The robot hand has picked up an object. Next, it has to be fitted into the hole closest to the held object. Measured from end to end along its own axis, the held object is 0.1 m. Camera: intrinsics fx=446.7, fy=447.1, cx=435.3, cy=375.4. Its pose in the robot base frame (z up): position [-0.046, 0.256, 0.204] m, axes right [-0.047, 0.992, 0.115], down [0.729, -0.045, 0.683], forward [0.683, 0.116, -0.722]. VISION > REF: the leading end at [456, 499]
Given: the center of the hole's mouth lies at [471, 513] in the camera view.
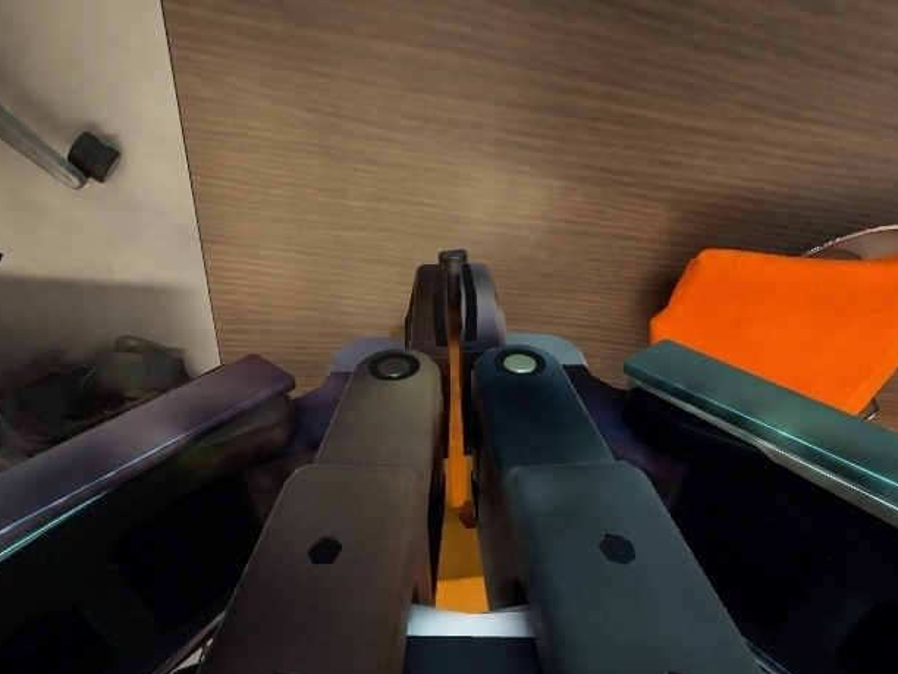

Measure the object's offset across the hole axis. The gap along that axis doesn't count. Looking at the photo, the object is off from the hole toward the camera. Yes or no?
Yes
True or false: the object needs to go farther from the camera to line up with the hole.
True
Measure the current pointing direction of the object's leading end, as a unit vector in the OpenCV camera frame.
[0.04, 0.71, 0.70]
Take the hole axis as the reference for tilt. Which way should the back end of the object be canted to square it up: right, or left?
It should be canted right.
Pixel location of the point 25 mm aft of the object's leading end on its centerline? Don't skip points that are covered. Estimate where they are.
[455, 460]
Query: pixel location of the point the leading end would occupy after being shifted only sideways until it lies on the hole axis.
[475, 497]
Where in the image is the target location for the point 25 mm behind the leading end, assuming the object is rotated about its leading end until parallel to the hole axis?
[462, 458]
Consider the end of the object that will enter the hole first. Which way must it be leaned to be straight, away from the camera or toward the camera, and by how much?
Toward the camera, 3°
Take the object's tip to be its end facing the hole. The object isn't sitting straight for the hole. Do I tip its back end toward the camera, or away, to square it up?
Away
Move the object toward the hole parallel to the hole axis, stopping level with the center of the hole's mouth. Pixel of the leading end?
[454, 516]
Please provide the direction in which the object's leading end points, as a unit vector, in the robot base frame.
[1.00, 0.09, -0.02]
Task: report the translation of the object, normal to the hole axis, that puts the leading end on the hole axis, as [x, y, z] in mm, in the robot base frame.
[0.0, 7.1, -0.6]
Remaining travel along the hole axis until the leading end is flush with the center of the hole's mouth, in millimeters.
12 mm
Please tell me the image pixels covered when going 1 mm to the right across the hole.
2.6
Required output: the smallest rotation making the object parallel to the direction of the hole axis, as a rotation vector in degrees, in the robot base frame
[0, -1, -5]
